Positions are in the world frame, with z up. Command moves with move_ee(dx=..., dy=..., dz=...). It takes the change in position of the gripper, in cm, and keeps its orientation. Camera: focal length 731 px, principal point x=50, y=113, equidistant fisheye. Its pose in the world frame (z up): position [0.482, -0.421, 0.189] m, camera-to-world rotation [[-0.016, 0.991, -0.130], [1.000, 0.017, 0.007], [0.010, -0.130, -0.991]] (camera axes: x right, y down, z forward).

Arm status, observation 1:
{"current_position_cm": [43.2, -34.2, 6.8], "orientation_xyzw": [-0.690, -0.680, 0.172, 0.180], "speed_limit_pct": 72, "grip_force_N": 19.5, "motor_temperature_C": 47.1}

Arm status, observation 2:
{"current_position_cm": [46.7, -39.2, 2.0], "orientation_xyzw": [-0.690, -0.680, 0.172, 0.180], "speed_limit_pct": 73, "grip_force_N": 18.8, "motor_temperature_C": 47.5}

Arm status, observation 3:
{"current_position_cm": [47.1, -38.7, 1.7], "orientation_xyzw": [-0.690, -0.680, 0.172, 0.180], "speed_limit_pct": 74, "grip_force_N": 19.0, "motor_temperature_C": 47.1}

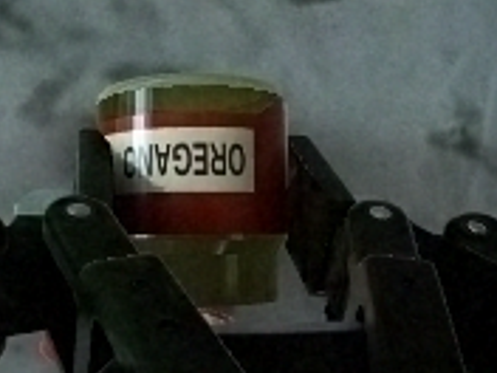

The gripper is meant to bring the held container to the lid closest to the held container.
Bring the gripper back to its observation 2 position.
move_ee(dx=-0.4, dy=-0.5, dz=0.3)
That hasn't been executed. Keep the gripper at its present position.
move_ee(dx=0.0, dy=0.0, dz=0.0)
